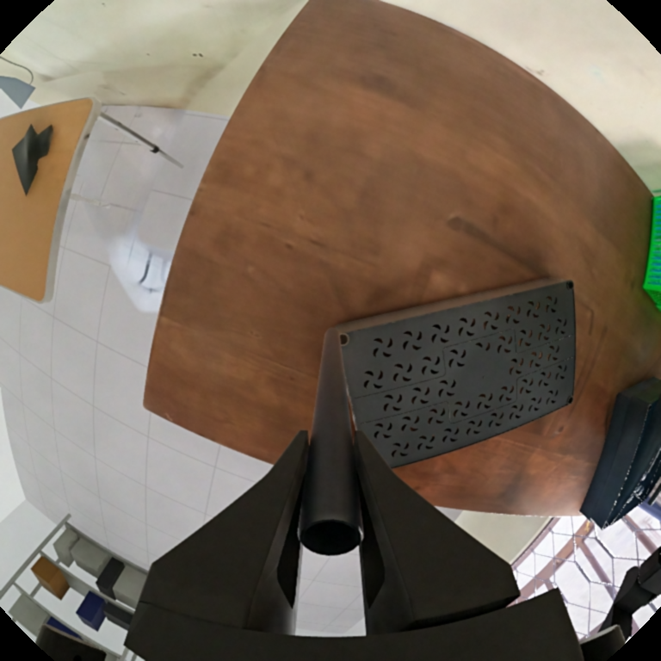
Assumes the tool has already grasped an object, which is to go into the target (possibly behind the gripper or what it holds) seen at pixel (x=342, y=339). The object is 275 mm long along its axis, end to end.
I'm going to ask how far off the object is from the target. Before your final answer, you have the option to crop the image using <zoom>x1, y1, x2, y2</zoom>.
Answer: <zoom>280, 290, 380, 390</zoom>
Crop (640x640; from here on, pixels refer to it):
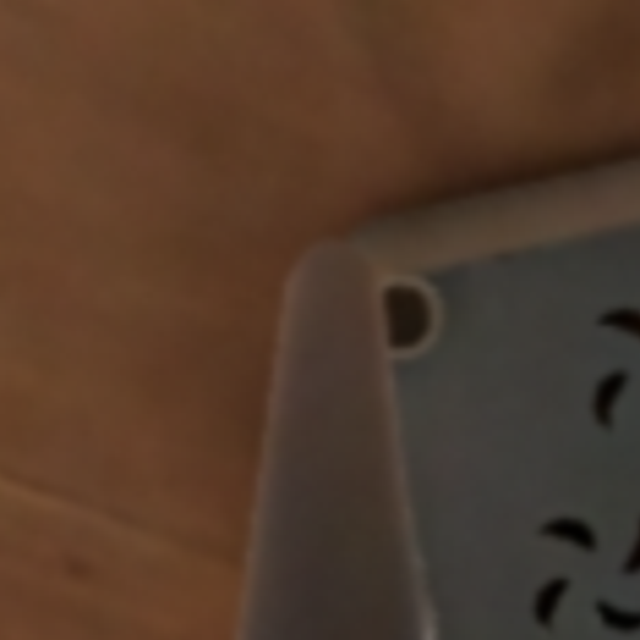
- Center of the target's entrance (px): (399, 317)
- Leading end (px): (333, 275)
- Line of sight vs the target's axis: 13°
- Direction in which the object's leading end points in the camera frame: [0.01, -0.17, 0.99]
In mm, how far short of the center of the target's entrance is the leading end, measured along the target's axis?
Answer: Unclear from nearly end-on: roughly 31 to 68 mm. A side view would settle it.
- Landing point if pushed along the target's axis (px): (329, 239)
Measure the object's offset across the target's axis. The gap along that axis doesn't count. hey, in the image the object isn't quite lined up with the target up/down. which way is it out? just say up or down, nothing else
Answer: up
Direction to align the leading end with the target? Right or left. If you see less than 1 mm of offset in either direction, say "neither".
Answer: Right
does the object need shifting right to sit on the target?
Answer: yes
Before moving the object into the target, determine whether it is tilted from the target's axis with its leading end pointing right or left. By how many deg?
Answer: 1° right
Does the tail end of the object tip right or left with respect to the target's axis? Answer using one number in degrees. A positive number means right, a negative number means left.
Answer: -1
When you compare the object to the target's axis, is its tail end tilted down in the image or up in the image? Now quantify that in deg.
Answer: 1° up
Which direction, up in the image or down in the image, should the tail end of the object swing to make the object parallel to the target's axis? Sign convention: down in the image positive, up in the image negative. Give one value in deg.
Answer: 1
